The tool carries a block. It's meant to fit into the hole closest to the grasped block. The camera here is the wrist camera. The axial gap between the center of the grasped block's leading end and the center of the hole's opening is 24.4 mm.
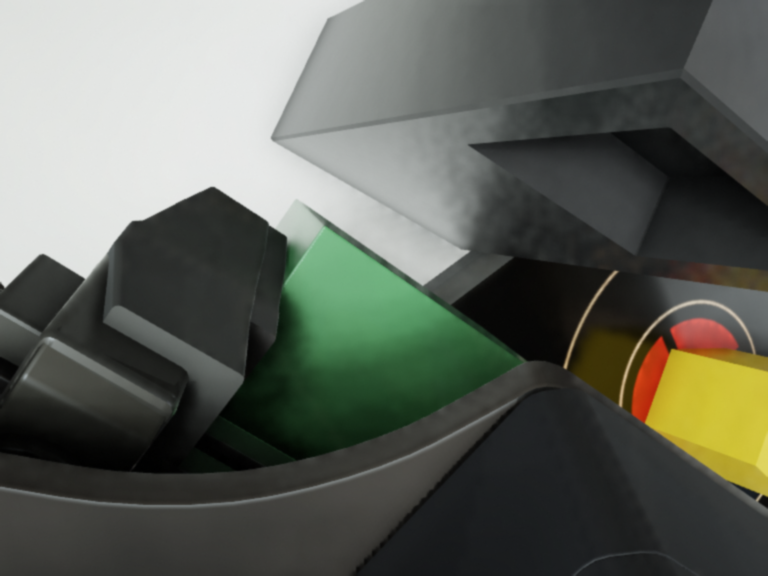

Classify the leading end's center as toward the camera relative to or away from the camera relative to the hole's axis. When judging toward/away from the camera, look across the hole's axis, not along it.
toward
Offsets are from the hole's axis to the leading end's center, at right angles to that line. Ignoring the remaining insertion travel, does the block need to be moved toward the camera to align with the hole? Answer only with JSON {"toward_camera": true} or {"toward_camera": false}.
{"toward_camera": false}
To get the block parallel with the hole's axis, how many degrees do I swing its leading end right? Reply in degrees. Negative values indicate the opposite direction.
-12
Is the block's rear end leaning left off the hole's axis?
yes
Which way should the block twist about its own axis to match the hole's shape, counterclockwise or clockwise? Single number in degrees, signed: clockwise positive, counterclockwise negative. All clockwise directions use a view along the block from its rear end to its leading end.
12
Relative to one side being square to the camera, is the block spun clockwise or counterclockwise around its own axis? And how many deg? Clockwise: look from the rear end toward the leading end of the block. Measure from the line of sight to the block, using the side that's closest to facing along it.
clockwise, 18°
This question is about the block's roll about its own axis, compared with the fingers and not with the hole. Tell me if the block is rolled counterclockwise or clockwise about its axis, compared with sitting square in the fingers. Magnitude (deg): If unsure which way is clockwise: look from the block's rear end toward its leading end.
0°
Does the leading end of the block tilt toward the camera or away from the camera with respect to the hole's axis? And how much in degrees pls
toward, 6°
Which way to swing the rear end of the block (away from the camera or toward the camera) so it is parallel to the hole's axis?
toward
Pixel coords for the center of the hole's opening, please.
(648, 207)
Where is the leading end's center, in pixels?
(421, 287)
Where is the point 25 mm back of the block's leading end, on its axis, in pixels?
(316, 436)
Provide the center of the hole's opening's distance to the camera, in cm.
11.7 cm
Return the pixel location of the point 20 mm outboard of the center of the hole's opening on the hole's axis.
(594, 334)
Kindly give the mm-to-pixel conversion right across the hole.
7.2
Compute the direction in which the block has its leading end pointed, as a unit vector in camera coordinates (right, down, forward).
[0.57, -0.82, -0.05]
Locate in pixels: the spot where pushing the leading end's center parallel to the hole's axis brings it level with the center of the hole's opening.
(492, 127)
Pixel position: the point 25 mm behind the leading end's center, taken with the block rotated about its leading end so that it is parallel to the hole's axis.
(344, 457)
